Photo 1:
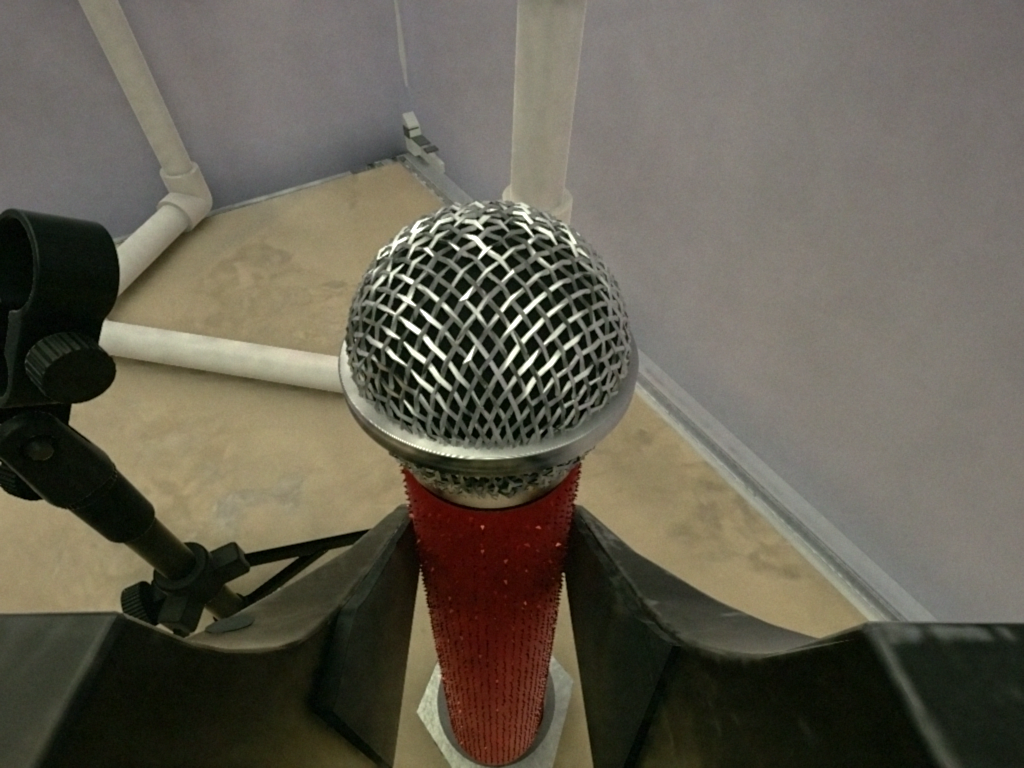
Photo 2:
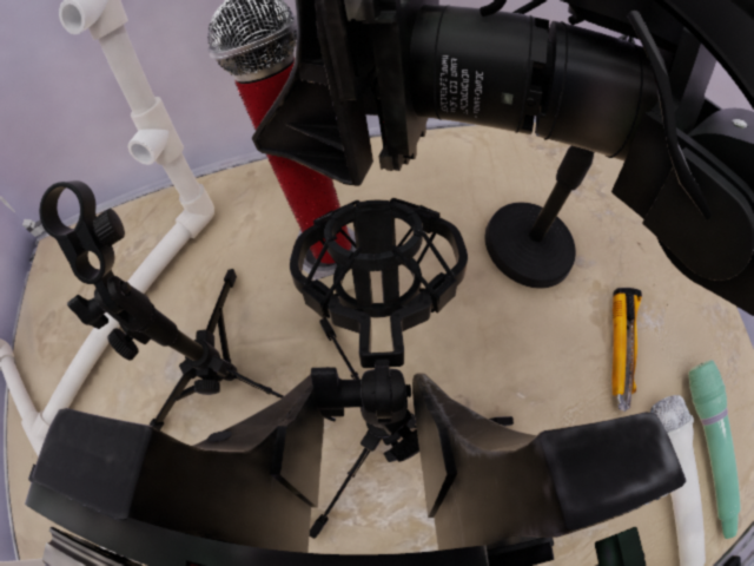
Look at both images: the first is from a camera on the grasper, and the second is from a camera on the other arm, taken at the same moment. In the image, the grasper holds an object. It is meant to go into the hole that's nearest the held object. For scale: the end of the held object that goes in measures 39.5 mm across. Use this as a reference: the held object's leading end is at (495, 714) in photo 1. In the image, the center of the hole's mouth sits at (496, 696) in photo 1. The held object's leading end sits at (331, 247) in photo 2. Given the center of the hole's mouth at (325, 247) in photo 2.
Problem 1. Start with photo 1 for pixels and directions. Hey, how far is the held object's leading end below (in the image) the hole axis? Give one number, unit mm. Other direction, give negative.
7.6
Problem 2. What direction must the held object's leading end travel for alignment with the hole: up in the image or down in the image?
Up
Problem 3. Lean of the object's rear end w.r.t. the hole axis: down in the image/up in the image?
Up
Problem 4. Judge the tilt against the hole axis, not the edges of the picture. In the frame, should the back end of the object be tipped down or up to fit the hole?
down
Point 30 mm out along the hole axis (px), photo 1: (495, 680)
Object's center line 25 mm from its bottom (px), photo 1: (495, 694)
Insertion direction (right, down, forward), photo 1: [-0.01, 0.65, 0.76]
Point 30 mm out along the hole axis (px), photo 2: (320, 228)
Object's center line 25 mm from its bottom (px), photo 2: (325, 231)
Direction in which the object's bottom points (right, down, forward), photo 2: [0.12, 0.50, 0.86]
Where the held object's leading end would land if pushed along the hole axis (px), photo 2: (332, 249)
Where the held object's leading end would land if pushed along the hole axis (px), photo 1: (495, 715)
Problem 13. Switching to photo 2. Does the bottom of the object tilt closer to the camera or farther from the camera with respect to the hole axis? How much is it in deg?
4 degrees closer
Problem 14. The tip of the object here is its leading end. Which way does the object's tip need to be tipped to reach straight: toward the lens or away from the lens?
Away from the lens, by 4°.
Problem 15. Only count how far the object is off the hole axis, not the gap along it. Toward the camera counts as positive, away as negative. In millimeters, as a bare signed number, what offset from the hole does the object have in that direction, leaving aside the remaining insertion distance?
4.6
